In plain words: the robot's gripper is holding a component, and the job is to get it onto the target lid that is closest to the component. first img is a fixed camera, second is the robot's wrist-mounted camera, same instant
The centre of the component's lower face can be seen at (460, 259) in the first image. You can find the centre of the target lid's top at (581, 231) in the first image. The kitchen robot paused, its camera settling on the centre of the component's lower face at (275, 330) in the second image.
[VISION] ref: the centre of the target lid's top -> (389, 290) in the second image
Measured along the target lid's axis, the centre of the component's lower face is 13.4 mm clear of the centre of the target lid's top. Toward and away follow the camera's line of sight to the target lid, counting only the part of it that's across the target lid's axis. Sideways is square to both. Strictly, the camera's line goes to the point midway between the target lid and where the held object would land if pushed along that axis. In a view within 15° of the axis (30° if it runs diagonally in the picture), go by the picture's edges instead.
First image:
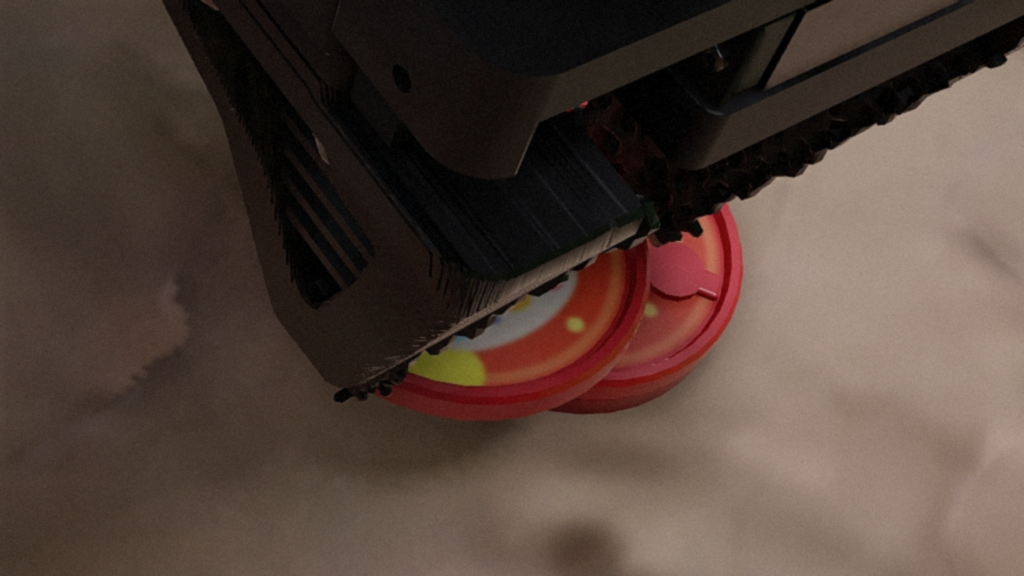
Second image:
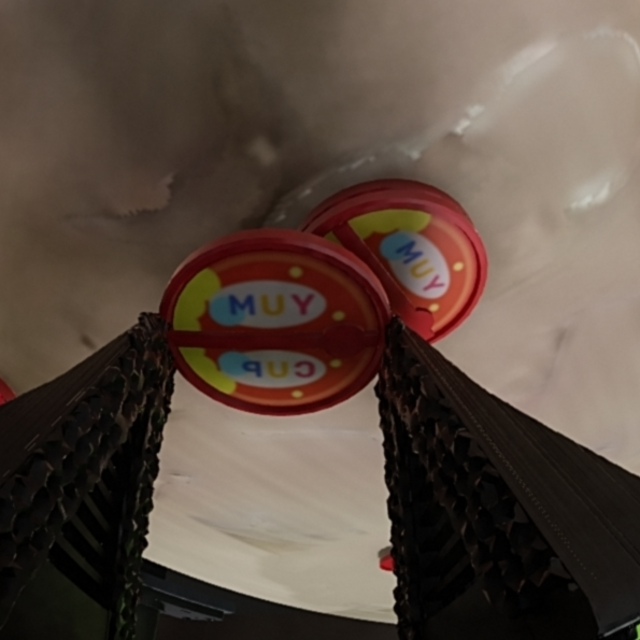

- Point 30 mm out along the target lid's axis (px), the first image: (644, 110)
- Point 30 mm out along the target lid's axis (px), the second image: (407, 389)
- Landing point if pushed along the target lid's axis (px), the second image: (279, 290)
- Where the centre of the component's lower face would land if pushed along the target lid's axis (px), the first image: (438, 310)

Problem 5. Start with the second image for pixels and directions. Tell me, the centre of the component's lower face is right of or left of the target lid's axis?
Left

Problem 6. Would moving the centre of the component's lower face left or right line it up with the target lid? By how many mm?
26.3 mm right

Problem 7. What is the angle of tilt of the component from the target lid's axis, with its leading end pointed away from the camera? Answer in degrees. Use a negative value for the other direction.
5

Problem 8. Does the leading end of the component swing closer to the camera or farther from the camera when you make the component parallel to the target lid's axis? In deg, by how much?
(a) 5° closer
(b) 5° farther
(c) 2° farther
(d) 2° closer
a

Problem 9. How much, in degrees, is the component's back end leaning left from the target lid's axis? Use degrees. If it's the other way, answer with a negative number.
-1

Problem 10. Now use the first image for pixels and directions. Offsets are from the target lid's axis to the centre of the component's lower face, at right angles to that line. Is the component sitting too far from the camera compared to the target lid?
No

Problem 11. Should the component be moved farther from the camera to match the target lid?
Yes

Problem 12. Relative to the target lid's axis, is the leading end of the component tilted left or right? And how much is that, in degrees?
4° right

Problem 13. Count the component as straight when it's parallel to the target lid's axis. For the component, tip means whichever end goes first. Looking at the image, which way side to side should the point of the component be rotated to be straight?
Left
